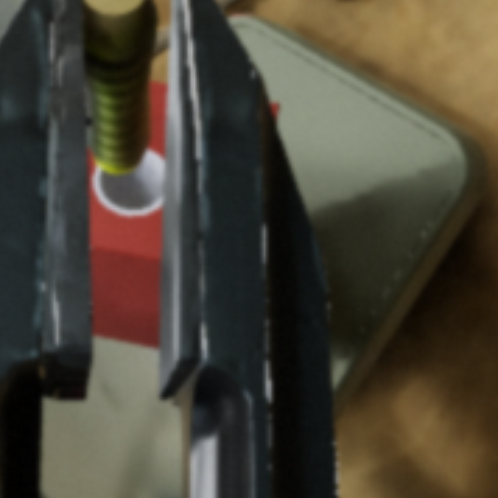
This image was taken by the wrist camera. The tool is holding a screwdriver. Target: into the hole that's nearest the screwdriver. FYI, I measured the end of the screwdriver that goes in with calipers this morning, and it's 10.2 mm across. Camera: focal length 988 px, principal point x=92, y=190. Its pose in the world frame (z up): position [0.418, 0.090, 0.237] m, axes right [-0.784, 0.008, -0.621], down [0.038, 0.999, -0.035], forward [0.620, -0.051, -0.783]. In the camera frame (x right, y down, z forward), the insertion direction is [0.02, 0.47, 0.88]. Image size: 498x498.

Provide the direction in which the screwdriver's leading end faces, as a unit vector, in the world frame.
[0.54, 0.42, -0.73]
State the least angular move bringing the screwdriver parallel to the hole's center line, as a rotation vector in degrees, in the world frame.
[1, -1, 0]
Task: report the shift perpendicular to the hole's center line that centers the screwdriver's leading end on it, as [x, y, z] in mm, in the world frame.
[-1.1, -3.4, -2.8]
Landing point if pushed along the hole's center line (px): x=118, y=199
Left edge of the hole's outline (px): x=98, y=179
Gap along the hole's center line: 16 mm
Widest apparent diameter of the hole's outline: 68 px
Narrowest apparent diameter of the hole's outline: 59 px
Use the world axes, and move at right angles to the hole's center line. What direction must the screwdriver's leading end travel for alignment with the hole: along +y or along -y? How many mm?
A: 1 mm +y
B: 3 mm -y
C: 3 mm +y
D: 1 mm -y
B
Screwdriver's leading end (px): x=118, y=152
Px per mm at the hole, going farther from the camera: 5.0
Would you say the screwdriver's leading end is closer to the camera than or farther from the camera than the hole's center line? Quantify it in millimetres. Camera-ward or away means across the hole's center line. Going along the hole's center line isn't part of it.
4 mm closer
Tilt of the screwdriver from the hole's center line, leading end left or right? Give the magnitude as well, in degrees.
1° right
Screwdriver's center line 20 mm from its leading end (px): x=117, y=81
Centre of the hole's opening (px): x=132, y=180
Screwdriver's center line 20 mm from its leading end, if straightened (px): x=119, y=80
